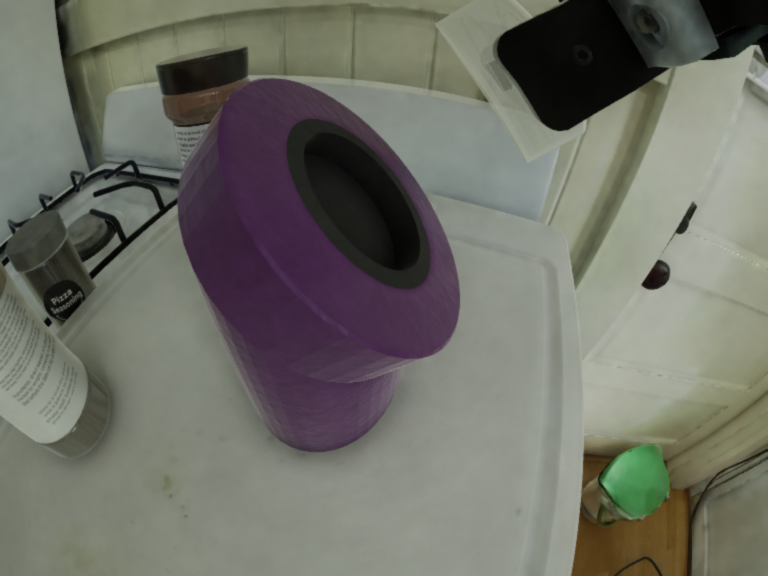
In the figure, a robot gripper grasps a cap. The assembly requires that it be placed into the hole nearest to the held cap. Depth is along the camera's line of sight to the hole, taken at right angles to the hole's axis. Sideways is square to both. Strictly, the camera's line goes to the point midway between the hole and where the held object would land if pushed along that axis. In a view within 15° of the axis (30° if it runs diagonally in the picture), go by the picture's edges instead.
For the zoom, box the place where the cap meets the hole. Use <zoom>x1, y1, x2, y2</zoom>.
<zoom>200, 0, 600, 400</zoom>
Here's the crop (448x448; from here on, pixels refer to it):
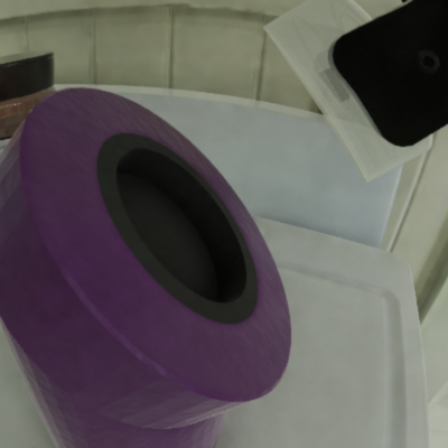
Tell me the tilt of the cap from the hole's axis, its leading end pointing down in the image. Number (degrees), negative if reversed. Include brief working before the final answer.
Leading end at (317, 103)
10 mm back along its center line: (353, 83)
If it were straight, that would be at (352, 81)
The difference has a component of 2.4 px down in the image
At about 4.33 px/mm, that's 2.4 / 4.33 = 0.6 mm
Its back end leans asin(0.6 / 10) = 3° that way, so its leading end points up in the image
=> -3
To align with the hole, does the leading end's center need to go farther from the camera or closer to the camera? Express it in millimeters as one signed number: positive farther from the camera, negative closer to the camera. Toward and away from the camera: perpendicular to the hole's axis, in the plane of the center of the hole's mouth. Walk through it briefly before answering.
Leading end at (317, 103), hole at (188, 220)
Gap along the axis ≈ 43.0 mm
Pushed straight in, it lands at (182, 200)
Its miss has a component of 7.6 px farther from the camera
Scale that way ≈ 1.58 px/mm
Offset = 7.6 / 1.58 = 4.8 mm
=> -4.8
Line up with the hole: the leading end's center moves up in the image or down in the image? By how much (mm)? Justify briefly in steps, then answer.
Leading end at (317, 103), hole at (188, 220)
Gap along the axis ≈ 43.0 mm
Pushed straight in, it lands at (182, 200)
Its miss has a component of 19.5 px up in the image
Scale that way ≈ 3.79 px/mm
Offset = 19.5 / 3.79 = 5.1 mm
=> 5.1 mm down
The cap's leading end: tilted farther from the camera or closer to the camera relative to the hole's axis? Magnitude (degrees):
1° closer
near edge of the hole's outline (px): (151, 252)
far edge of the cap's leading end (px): (317, 105)
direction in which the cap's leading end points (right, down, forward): [-0.78, 0.39, 0.49]
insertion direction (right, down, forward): [-0.74, 0.42, 0.52]
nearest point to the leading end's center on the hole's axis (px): (331, 121)
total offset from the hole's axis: 7.1 mm
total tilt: 3°
